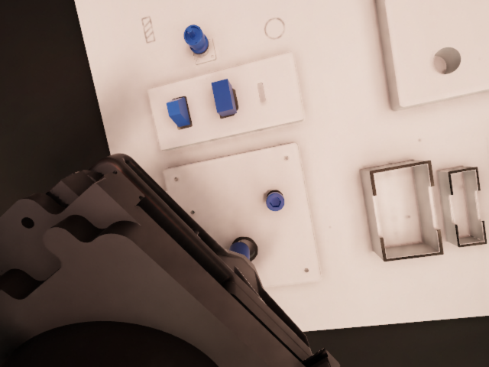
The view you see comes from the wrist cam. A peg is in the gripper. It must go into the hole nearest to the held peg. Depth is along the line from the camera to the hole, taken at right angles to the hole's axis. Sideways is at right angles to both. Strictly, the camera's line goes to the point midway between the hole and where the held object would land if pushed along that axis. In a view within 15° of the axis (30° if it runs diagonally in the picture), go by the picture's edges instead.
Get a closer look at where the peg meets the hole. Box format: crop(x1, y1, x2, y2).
crop(190, 190, 290, 290)
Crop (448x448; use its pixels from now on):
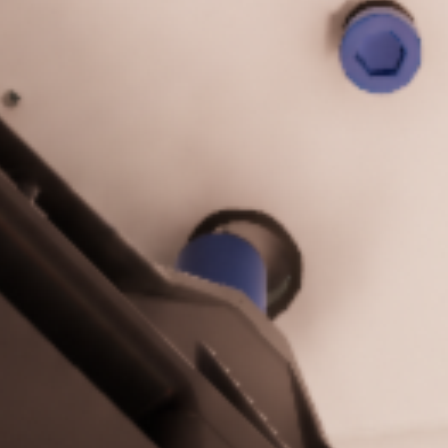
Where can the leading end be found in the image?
[219, 273]
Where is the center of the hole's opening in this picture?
[243, 267]
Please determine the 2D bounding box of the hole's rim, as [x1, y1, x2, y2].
[196, 221, 289, 313]
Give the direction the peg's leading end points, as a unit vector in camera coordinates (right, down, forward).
[0.03, -0.21, 0.98]
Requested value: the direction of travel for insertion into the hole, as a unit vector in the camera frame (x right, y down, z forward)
[0.13, -0.10, 0.99]
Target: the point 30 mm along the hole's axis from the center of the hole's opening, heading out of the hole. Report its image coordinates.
[216, 340]
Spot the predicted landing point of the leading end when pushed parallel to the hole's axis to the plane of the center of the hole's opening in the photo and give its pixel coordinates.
[225, 258]
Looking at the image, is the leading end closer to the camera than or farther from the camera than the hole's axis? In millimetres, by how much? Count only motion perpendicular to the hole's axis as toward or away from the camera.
0.3 mm closer
